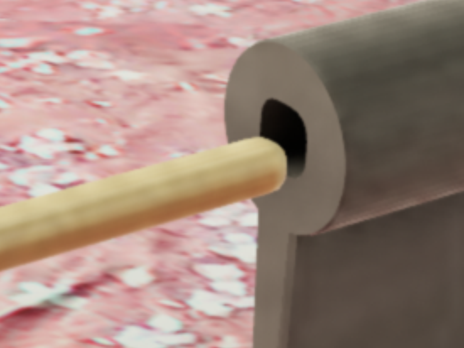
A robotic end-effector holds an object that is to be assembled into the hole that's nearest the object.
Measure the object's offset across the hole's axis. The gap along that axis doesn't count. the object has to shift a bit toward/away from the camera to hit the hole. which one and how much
away, 9.6 mm

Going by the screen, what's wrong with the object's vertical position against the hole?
It's low

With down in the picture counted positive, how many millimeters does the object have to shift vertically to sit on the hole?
-2.6 mm

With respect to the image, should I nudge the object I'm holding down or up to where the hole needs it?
up
